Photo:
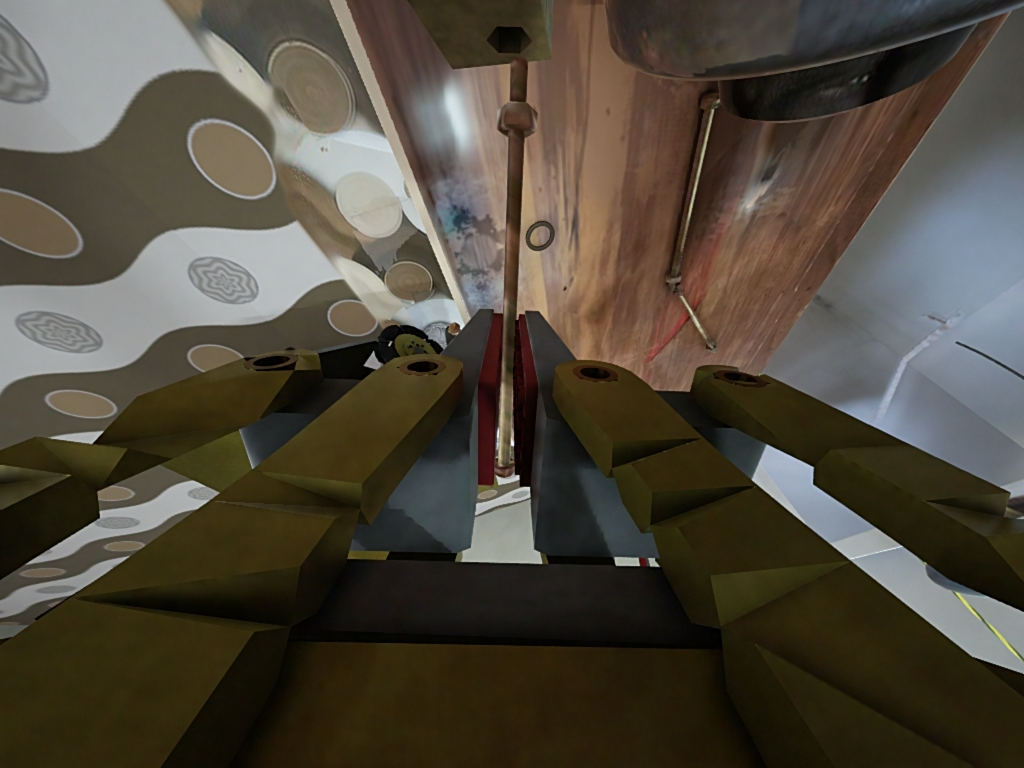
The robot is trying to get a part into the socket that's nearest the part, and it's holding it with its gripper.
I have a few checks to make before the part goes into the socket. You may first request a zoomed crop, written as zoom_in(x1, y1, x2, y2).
zoom_in(420, 0, 690, 270)
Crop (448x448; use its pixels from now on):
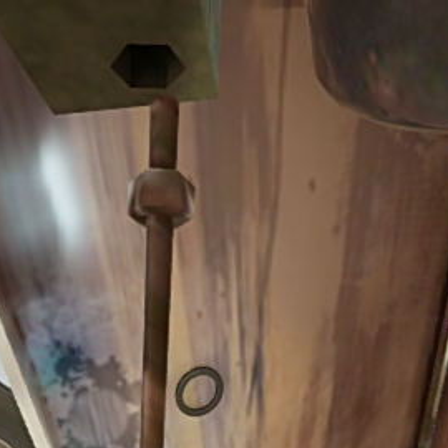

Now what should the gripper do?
Shift the part 2.6 mm to the left and 0.9 mm away from the viewer. Then guide it straight in.
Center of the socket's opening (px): [148, 67]
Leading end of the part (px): [164, 103]
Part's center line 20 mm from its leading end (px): [158, 256]
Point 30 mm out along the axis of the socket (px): [145, 293]
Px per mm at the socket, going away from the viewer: 4.3
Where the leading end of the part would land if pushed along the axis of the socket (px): [165, 64]
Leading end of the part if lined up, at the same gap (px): [147, 106]
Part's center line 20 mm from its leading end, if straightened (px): [161, 256]
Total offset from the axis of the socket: 2.8 mm
